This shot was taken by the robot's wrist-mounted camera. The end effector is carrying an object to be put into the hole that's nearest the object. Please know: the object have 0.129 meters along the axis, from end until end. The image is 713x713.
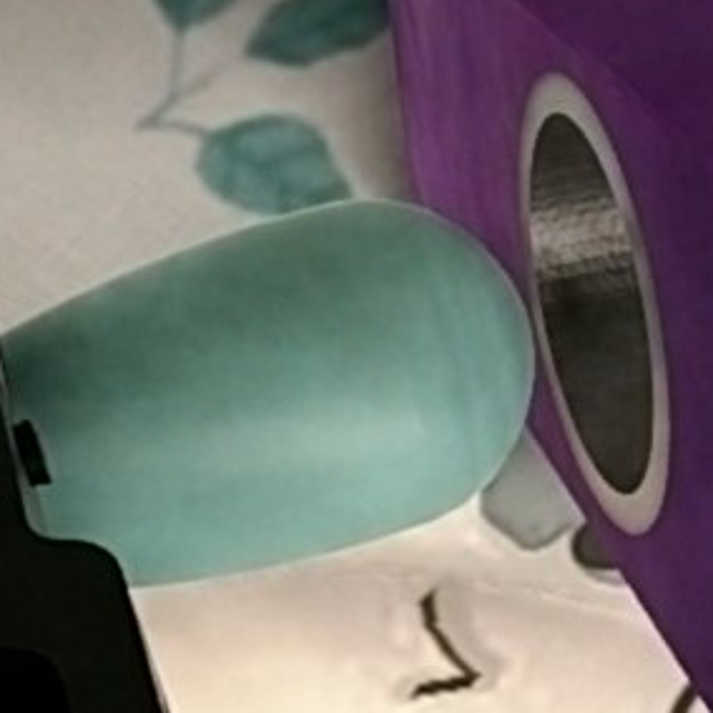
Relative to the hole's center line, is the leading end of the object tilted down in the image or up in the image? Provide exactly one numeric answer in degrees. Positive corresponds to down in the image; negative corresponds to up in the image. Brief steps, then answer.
Leading end at x=524, y=319
30 mm back along its center line: x=232, y=407
If it were straight, that would be at x=225, y=380
The difference has a component of 28.1 px down in the image
At about 10.25 px/mm, that's 28.1 / 10.25 = 2.7 mm
Its rear end leans asin(2.7 / 30) = 5° that way, so its leading end points up in the image
So: -5

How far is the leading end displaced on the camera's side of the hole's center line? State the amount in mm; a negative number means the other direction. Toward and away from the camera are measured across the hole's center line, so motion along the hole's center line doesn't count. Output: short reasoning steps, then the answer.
Leading end at x=524, y=319, hole at x=586, y=305
Gap along the axis ≈ 6.9 mm
Pushed straight in, it lands at x=592, y=305
Its miss has a component of 5.5 px towards the camera
Scale that way ≈ 2.66 px/mm
Offset = 5.5 / 2.66 = 2.1 mm
So: 2.1

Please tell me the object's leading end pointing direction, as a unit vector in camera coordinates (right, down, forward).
[0.96, -0.29, 0.04]

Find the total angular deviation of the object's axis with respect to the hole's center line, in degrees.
5
